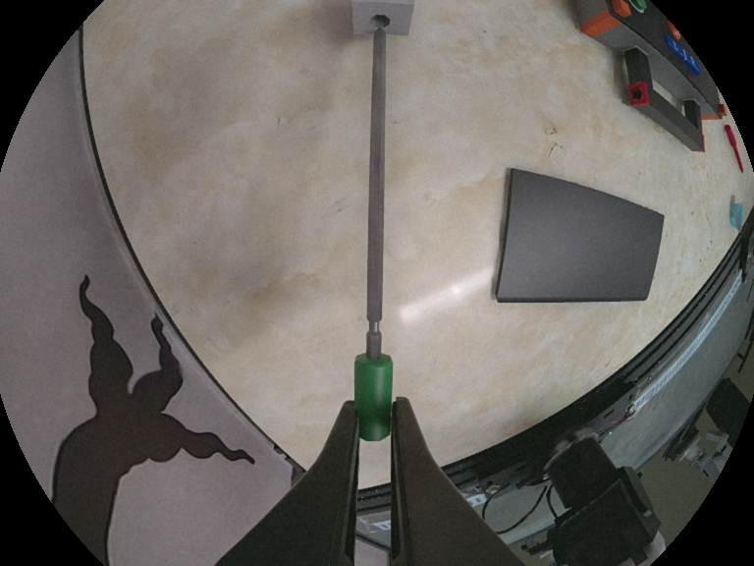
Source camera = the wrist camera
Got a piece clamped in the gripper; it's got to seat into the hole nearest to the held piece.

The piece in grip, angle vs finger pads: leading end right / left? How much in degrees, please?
Left, 0.8 degrees

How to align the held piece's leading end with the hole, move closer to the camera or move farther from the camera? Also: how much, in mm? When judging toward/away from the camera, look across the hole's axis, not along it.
Closer, 1.8 mm

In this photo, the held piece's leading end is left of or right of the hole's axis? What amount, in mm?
Right, 0.1 mm
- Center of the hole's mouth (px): (379,21)
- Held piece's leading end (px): (379,29)
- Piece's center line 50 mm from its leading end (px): (377,118)
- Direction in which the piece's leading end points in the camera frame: [0.02, -1.00, -0.08]
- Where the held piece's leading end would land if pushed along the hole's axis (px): (380,24)
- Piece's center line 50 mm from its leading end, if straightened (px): (377,119)
